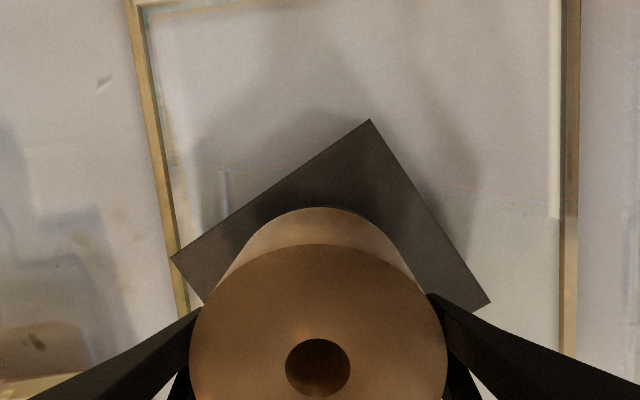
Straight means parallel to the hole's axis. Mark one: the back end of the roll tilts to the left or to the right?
right

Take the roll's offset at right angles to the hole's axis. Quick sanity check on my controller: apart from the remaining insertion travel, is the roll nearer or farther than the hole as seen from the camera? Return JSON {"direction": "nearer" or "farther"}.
{"direction": "nearer"}
